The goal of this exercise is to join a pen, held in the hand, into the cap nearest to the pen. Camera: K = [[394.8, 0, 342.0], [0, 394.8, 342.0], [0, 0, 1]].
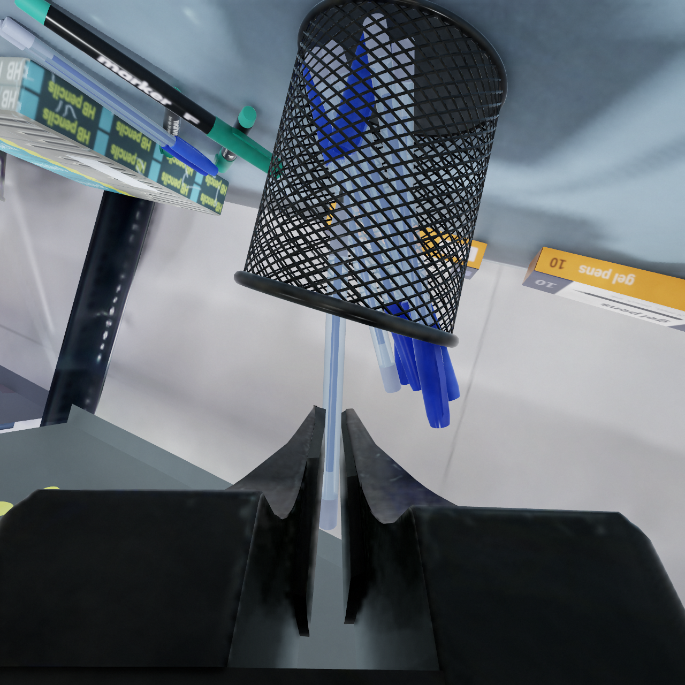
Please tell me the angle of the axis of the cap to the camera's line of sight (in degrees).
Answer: 70

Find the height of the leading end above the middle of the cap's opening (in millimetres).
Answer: 10.8

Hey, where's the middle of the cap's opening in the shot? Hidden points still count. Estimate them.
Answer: (341, 150)

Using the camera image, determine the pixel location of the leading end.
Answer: (341, 186)

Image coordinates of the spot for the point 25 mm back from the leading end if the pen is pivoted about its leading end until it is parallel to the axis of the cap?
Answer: (321, 254)

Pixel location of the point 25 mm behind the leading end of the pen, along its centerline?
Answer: (338, 257)

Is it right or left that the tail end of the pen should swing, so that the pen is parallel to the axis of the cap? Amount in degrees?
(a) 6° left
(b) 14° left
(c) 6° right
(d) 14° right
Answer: b

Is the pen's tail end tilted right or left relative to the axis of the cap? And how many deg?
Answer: 14° right

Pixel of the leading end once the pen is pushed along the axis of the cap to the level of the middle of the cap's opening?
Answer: (350, 156)

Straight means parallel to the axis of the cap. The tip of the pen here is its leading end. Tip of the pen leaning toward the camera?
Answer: No
